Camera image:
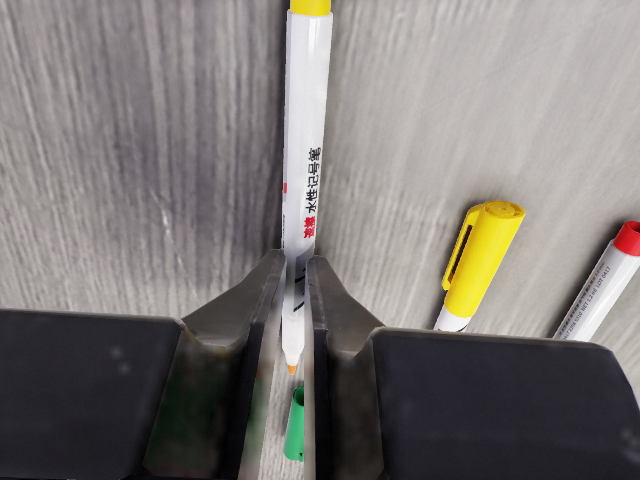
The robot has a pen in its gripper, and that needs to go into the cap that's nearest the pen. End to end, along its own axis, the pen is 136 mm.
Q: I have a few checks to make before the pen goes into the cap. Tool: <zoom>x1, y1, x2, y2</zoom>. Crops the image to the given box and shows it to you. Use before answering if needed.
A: <zoom>210, 300, 340, 430</zoom>
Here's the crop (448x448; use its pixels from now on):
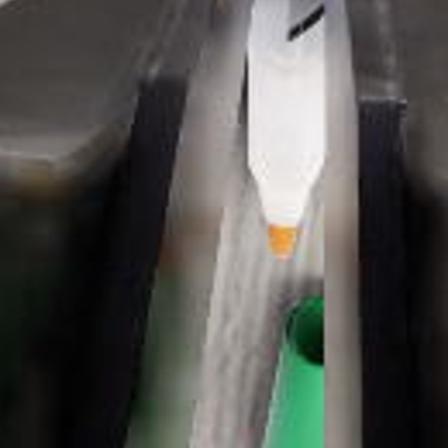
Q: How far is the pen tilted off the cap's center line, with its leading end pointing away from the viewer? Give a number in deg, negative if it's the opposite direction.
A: +1
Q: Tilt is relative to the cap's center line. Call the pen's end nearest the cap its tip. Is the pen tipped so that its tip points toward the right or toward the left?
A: Its tip points toward the right.
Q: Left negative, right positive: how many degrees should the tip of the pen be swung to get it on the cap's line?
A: -4°
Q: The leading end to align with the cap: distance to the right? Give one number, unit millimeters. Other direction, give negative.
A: +7.2
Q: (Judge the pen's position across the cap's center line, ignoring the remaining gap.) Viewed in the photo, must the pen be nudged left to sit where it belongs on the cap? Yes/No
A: No
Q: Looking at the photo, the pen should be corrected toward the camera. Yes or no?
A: No
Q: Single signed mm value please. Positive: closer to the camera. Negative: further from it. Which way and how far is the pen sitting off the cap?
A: 1.1
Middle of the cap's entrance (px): (331, 331)
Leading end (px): (281, 253)
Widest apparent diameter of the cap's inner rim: 77 px
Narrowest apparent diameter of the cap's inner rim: 65 px
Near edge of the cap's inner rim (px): (326, 364)
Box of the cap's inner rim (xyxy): [293, 298, 368, 365]
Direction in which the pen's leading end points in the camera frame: [-0.07, 0.80, 0.60]
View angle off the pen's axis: 37°
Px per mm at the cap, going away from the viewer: 7.2
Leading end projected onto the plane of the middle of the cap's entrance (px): (269, 328)
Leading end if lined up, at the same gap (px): (345, 256)
